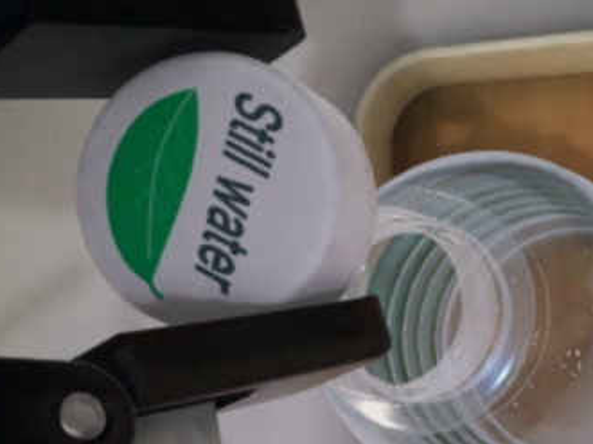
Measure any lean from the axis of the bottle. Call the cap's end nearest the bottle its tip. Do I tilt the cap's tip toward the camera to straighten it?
Yes.
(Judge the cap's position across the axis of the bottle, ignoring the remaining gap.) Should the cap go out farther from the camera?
No
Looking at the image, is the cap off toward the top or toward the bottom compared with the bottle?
It's off toward the top of the image.
